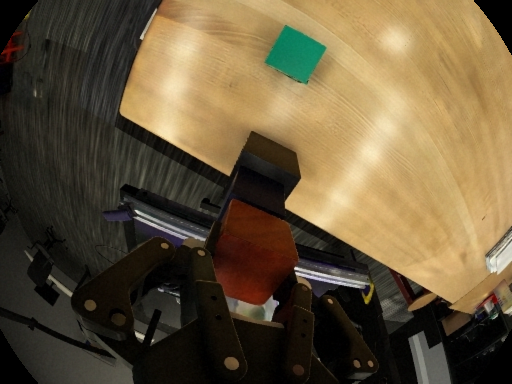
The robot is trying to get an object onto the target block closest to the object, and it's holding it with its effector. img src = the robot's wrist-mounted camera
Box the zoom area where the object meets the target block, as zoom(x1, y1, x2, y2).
zoom(170, 160, 310, 300)
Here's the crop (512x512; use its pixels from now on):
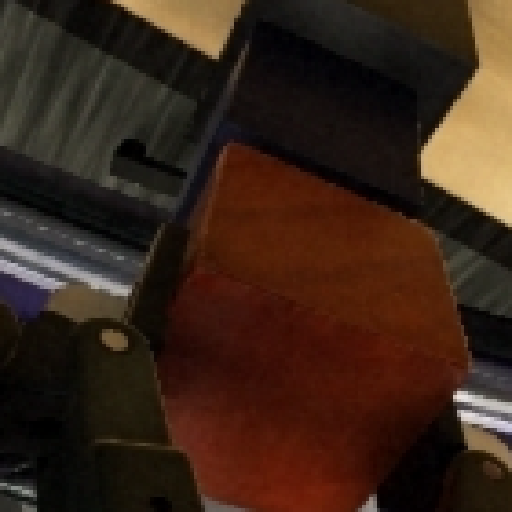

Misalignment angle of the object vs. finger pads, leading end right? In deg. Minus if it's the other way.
0

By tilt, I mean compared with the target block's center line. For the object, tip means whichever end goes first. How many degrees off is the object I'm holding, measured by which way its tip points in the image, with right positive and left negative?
-4°

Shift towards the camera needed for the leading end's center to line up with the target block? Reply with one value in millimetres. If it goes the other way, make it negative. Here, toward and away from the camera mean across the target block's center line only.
0.8

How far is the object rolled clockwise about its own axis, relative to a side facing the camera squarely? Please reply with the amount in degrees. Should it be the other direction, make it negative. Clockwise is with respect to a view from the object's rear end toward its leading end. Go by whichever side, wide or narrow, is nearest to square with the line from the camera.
23

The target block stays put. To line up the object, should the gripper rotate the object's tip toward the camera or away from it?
Rotate the tip 14° toward the camera.

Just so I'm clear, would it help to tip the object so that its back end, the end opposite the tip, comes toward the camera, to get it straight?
No

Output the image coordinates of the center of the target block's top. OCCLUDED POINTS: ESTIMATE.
x=279, y=236

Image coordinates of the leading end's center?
x=284, y=272

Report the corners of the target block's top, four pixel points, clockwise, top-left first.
x=221, y=119, x=422, y=208, x=326, y=328, x=153, y=259

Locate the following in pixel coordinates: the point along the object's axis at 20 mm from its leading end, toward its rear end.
x=281, y=324

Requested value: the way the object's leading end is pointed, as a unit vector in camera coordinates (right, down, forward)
[-0.01, -0.34, 0.94]

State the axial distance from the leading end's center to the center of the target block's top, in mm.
10.6

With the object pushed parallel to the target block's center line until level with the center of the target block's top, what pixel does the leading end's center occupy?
x=290, y=240

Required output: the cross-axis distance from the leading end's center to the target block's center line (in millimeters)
2.8
